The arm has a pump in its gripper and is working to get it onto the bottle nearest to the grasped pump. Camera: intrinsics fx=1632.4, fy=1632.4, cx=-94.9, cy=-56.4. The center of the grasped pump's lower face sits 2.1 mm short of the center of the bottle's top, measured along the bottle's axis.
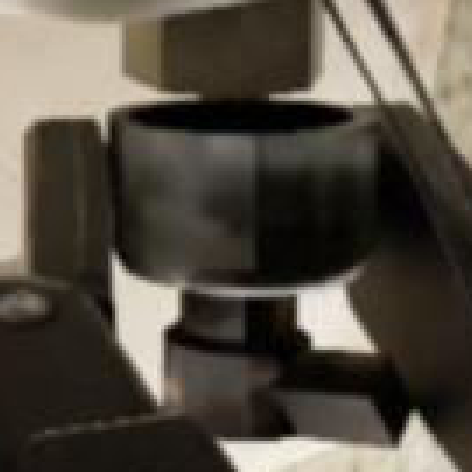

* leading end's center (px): (239, 109)
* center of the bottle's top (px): (221, 74)
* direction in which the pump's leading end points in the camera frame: [0.00, -1.00, -0.08]
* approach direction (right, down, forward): [-0.01, -0.99, -0.16]
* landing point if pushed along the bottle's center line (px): (240, 88)
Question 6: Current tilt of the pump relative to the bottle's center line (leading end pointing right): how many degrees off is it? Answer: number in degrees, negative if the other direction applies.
0
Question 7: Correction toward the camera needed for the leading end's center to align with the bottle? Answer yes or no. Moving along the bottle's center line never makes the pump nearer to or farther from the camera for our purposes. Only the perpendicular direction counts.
no
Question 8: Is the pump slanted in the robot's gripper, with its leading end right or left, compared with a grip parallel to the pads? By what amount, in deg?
right, 3°
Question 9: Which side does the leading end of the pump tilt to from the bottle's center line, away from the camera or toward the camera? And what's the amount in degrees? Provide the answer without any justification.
away, 5°
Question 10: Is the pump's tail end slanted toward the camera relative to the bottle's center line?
yes
